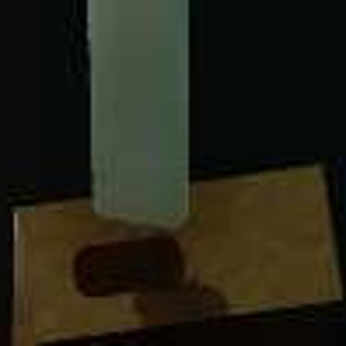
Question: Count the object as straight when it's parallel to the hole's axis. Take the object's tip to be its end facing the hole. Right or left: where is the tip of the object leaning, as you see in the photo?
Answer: right

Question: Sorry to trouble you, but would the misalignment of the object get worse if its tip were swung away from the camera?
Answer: No

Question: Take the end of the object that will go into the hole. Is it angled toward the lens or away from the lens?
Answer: Toward the lens

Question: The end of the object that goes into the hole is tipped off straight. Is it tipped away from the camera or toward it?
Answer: toward

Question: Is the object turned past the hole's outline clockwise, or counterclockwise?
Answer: clockwise

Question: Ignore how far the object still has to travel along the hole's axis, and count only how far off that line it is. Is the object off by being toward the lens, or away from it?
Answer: Away from the lens, 4 mm.

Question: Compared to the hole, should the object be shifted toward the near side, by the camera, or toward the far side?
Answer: Toward the near side, 4 mm.
